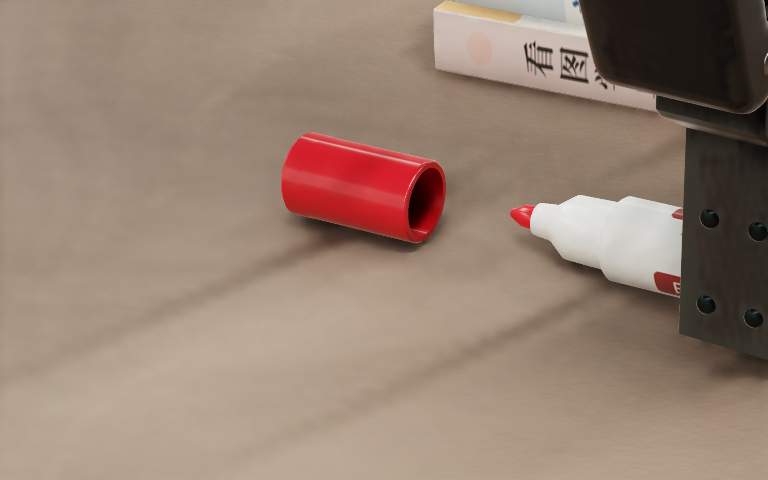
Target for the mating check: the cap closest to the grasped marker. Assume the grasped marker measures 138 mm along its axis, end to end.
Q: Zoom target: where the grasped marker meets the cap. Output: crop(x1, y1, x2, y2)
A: crop(400, 40, 690, 330)
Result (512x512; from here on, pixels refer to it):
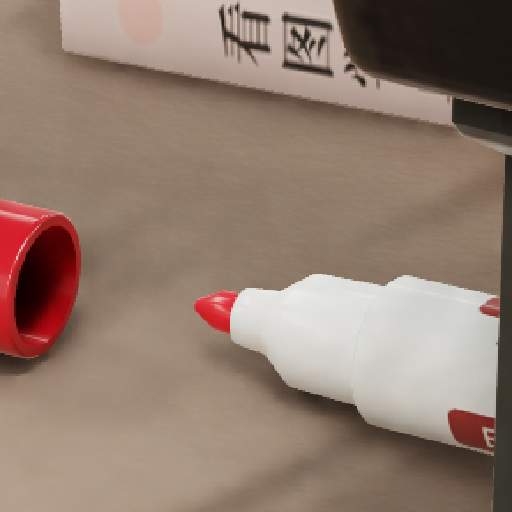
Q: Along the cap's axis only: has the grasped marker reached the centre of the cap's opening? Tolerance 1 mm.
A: No
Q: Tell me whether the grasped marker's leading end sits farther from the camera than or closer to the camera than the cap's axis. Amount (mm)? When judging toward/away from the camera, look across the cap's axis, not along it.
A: 8.1 mm farther
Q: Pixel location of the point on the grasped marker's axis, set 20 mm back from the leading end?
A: (355, 342)
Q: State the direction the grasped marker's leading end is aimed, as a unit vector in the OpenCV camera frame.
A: [-0.82, -0.21, 0.53]
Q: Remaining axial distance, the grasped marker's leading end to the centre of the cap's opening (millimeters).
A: 14.9 mm
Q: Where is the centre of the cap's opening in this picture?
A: (45, 286)
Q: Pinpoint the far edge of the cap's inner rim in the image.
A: (73, 292)
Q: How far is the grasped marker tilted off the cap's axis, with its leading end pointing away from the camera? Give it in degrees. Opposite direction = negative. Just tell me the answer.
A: 4
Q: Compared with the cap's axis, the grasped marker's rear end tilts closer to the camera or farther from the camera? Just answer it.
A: Closer
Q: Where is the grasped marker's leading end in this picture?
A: (198, 305)
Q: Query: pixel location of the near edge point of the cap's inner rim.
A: (17, 279)
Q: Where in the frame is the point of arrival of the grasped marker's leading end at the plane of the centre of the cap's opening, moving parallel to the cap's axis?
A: (81, 277)
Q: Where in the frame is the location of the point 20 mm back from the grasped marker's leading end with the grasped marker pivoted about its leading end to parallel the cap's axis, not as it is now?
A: (360, 343)
